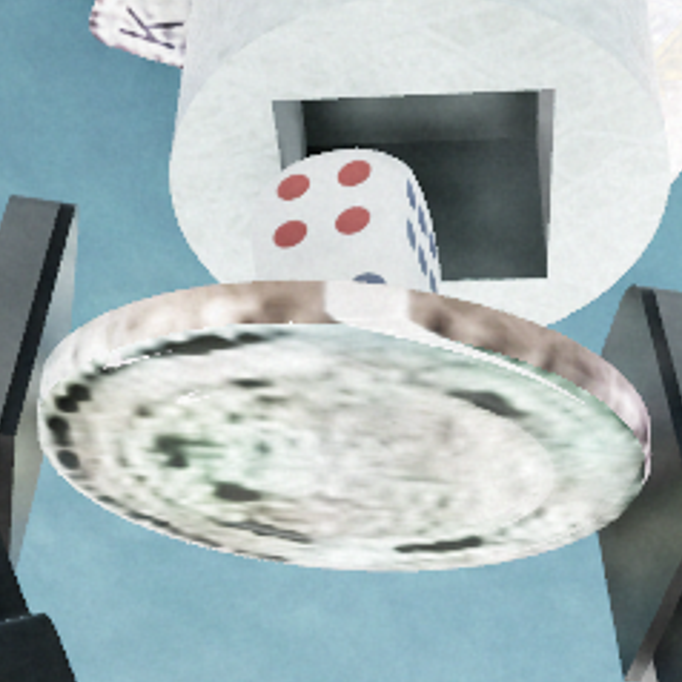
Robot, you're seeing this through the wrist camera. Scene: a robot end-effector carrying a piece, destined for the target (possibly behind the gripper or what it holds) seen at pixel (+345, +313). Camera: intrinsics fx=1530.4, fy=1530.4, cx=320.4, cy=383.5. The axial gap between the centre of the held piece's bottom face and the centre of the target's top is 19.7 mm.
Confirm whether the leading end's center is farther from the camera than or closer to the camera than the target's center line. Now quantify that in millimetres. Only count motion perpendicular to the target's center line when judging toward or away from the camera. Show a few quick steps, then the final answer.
Leading end at [341, 433], target at [345, 313]
Gap along the axis ≈ 19.7 mm
Pushed straight on, it lands at [346, 284]
Its miss has a component of 29.5 px closer to the camera
Scale that way ≈ 6.08 px/mm
Offset = 29.5 / 6.08 = 4.9 mm
Final answer: closer, 4.9 mm
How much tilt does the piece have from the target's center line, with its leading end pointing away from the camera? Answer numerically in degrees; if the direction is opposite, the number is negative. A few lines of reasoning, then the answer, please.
Leading end at [341, 433]
10 mm back along its center line: [333, 528]
If it were straight, that would be at [338, 519]
The difference has a component of 11.2 px farther from the camera
At about 5.66 px/mm, that's 11.2 / 5.66 = 2.0 mm
Its back end leans asin(2.0 / 10) = 12° that way, so its leading end points closer to the camera
Final answer: -12
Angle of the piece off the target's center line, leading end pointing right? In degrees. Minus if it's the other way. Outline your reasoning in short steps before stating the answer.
Leading end at [341, 433]
10 mm back along its center line: [333, 528]
If it were straight, that would be at [338, 519]
The difference has a component of 4.2 px left
At about 10.49 px/mm, that's 4.2 / 10.49 = 0.4 mm
Its back end leans asin(0.4 / 10) = 2° that way, so its leading end points right
Final answer: 2
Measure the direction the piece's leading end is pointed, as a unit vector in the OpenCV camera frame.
[0.08, -0.89, 0.44]
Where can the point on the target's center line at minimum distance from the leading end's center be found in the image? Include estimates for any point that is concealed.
[340, 461]
